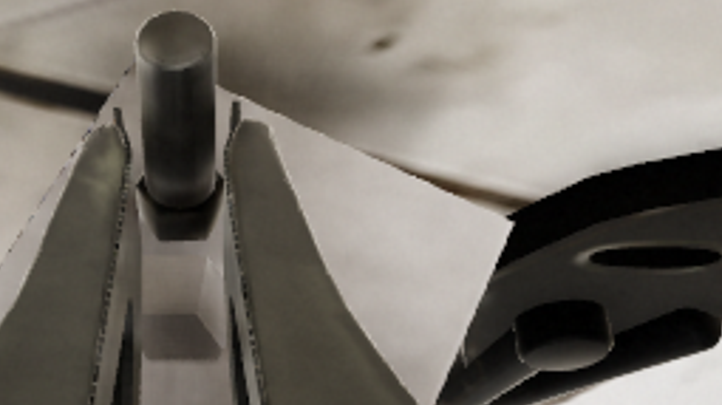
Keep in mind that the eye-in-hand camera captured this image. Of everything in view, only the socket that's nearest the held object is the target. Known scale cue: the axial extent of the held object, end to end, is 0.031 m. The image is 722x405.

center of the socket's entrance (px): [178, 307]
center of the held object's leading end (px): [181, 212]
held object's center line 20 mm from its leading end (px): [177, 107]
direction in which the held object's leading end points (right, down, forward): [0.04, 0.59, 0.81]
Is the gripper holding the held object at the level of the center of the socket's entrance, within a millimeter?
no
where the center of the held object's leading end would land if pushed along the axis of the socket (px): [174, 265]
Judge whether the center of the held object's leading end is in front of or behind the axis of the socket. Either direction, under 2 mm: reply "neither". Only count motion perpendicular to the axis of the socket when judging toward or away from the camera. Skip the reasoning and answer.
behind
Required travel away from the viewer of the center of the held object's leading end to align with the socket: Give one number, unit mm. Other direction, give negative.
-5.9
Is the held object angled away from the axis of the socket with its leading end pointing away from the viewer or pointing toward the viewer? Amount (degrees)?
toward, 6 deg
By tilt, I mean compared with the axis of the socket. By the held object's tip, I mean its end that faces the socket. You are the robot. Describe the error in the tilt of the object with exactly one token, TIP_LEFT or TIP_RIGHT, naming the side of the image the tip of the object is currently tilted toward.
TIP_RIGHT
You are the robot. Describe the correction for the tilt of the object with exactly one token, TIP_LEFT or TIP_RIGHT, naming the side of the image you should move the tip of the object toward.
TIP_LEFT
